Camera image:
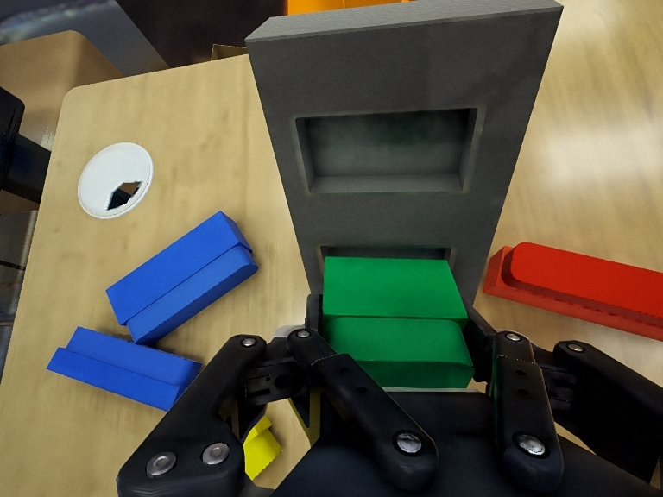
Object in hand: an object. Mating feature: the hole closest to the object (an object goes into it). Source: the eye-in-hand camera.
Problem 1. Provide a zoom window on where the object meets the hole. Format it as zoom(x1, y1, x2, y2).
zoom(220, 230, 460, 470)
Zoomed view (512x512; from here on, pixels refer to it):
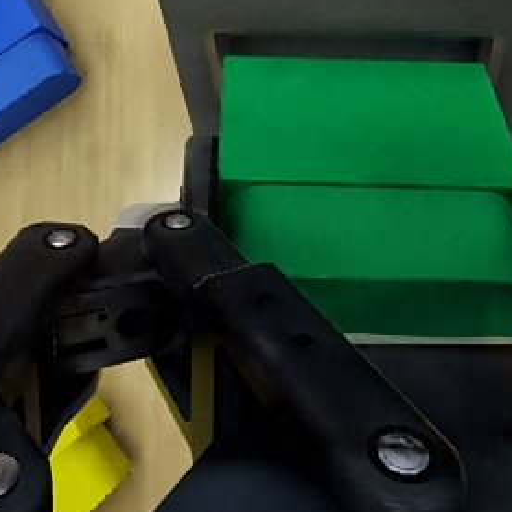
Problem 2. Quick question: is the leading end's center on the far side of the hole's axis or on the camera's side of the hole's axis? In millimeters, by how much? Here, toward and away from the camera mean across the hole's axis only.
0 mm
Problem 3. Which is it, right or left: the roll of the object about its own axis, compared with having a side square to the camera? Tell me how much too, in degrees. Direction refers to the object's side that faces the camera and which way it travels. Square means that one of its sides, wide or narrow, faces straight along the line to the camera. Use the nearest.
13° right
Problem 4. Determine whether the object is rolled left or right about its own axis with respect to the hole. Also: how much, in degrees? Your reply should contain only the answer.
8° right
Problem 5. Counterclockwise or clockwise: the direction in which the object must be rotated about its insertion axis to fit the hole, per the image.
counterclockwise
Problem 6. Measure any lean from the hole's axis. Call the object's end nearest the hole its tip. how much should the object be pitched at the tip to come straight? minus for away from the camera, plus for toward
+6°
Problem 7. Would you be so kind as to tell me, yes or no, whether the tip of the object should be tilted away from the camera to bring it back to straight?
No
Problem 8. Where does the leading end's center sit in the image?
[346, 105]
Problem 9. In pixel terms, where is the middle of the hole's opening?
[349, 83]
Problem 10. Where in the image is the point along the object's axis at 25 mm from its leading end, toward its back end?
[357, 182]
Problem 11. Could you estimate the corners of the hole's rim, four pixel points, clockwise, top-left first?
[212, 32], [494, 36], [476, 130], [230, 121]
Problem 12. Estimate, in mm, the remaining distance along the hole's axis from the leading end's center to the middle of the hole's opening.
7 mm
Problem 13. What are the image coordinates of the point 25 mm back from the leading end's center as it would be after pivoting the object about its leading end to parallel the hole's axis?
[342, 189]
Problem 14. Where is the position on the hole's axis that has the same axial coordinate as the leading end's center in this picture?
[348, 104]
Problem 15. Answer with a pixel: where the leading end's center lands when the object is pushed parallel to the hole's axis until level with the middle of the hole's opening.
[347, 84]
